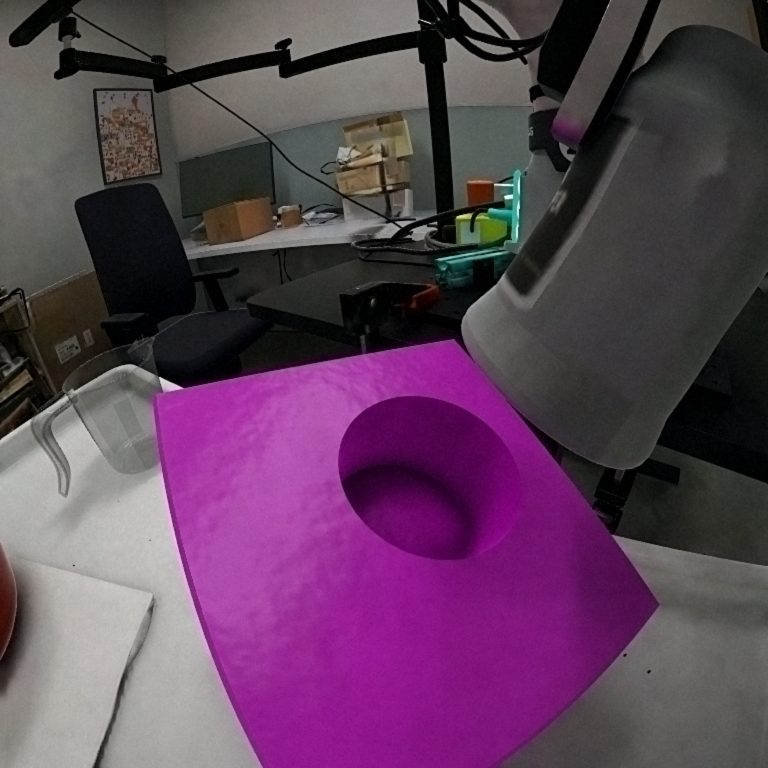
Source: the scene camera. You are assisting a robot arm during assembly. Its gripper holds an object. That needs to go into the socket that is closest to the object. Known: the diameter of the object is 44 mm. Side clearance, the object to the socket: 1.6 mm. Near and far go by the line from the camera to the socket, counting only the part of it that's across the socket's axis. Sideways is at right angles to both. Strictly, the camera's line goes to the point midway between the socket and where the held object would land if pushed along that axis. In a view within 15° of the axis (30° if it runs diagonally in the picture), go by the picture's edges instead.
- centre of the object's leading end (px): [558, 383]
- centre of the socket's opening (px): [435, 467]
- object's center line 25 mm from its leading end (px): [634, 273]
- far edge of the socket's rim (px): [475, 415]
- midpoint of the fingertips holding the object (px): [667, 209]
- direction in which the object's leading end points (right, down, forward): [-0.38, 0.74, 0.55]
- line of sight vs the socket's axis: 39°
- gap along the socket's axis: 34.7 mm
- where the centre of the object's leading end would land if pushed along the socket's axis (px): [485, 480]
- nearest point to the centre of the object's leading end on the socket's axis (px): [495, 362]
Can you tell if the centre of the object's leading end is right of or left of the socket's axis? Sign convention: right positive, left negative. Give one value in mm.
12.1
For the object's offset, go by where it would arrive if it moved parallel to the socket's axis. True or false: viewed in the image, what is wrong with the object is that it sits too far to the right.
True
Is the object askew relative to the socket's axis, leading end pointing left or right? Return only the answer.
left
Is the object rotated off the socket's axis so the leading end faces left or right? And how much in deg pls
left, 4°
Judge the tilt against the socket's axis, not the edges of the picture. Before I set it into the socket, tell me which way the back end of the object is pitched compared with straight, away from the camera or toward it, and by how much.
Away from the camera by 12°
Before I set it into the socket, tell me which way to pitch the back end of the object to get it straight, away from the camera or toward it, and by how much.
Toward the camera by 12°
